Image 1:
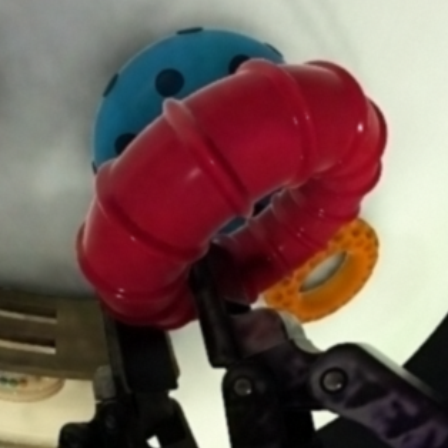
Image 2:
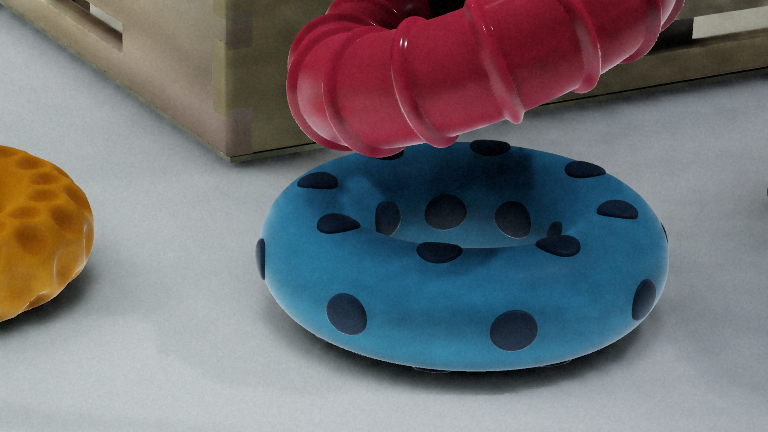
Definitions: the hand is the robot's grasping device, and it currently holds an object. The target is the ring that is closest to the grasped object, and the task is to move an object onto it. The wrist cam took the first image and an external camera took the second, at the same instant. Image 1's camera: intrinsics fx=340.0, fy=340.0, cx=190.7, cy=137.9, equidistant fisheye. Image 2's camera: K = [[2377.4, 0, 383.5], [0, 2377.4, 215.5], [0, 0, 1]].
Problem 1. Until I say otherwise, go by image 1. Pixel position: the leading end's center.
[222, 182]
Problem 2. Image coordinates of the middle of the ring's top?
[219, 158]
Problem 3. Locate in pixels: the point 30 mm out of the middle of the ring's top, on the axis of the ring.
[250, 196]
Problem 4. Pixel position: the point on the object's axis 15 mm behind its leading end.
[248, 217]
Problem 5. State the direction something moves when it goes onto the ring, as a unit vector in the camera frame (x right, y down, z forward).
[-0.25, -0.35, 0.90]
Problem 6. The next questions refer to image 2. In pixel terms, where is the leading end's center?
[505, 84]
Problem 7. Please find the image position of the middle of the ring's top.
[467, 191]
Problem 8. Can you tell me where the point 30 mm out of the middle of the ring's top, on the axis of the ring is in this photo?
[471, 69]
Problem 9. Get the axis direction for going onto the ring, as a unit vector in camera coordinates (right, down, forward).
[-0.02, 0.93, 0.36]
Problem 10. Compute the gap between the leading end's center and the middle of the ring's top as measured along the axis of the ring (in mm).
25.7
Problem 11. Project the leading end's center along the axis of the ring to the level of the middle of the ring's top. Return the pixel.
[501, 188]
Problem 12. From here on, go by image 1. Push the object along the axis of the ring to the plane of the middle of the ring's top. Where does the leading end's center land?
[200, 150]
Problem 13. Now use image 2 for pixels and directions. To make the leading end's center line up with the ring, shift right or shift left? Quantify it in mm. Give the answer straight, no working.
8.0 mm left
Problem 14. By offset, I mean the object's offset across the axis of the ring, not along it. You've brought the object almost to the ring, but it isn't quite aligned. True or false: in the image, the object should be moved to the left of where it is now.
True
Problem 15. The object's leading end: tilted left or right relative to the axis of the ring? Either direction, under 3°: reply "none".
Right
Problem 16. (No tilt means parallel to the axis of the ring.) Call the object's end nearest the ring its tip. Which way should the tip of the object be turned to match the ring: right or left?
Left
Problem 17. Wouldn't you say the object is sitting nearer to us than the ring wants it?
No
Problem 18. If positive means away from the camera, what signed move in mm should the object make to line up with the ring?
-3.4 mm
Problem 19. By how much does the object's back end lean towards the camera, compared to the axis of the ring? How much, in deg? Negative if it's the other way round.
-2.8
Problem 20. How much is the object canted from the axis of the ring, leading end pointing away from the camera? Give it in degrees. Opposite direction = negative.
-2.8
